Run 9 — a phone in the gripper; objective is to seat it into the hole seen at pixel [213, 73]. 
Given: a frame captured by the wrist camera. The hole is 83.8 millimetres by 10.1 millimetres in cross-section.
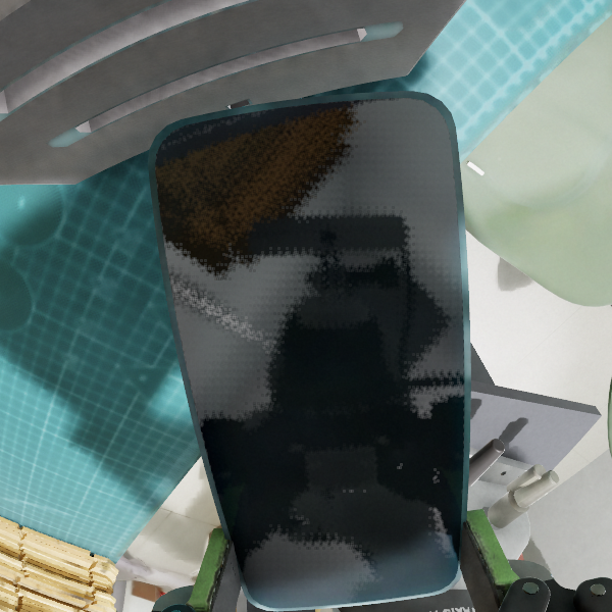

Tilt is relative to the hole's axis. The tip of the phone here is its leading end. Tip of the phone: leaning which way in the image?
Right
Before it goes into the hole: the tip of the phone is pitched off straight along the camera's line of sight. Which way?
Away from the lens
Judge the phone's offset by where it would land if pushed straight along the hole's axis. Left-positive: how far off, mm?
-18.7 mm
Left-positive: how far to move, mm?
18.7 mm
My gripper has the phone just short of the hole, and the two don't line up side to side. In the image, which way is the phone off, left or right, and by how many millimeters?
Right, 18.7 mm
